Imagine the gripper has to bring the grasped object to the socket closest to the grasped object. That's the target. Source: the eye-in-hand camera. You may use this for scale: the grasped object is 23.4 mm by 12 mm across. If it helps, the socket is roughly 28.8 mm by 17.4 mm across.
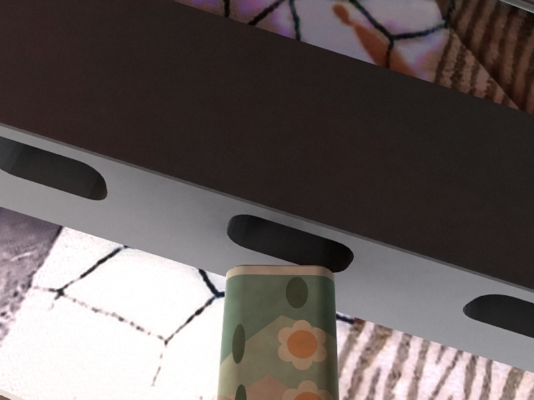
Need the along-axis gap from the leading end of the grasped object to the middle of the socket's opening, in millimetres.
8

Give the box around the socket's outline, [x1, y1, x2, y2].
[227, 214, 354, 272]

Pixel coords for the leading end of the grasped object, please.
(280, 276)

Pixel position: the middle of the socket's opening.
(288, 245)

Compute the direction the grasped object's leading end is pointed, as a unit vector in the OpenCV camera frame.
[0.03, -0.82, 0.57]

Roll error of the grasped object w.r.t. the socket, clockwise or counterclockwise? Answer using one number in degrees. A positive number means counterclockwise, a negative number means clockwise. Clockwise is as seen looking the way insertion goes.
12

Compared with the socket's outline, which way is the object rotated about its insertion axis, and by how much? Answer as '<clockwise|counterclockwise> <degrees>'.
counterclockwise 12

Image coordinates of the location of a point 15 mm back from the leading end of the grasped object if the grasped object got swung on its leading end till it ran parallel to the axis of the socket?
(262, 341)

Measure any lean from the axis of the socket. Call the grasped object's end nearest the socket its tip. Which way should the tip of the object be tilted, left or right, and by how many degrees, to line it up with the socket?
Right, 13 degrees

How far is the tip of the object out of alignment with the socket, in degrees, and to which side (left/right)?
13 degrees, left

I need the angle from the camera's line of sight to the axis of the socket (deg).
65

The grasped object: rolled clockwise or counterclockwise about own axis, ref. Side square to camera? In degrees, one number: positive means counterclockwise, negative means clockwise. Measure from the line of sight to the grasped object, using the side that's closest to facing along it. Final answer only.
1

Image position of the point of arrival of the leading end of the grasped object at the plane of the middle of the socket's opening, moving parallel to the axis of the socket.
(288, 245)

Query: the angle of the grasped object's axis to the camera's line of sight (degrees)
63

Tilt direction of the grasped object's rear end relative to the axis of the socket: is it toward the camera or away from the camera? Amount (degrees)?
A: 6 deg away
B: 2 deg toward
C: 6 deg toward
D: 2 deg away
C

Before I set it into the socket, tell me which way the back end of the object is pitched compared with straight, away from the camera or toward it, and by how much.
Toward the camera by 6°
